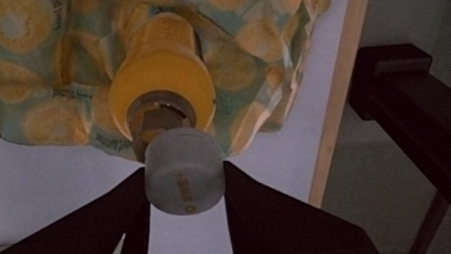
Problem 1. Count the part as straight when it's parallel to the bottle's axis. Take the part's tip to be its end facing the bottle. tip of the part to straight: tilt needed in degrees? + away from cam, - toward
+7°
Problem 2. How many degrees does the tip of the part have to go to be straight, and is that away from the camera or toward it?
7°, away from the camera
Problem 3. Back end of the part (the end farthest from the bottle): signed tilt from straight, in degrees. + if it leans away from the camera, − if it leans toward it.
7°
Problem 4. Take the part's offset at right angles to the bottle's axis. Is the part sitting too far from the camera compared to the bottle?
No
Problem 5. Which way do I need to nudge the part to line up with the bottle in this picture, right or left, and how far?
Left, 10.6 mm
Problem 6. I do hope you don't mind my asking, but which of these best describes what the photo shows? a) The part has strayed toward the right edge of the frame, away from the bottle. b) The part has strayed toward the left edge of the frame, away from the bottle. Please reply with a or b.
a
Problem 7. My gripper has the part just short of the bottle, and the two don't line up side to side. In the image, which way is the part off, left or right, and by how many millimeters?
Right, 10.6 mm
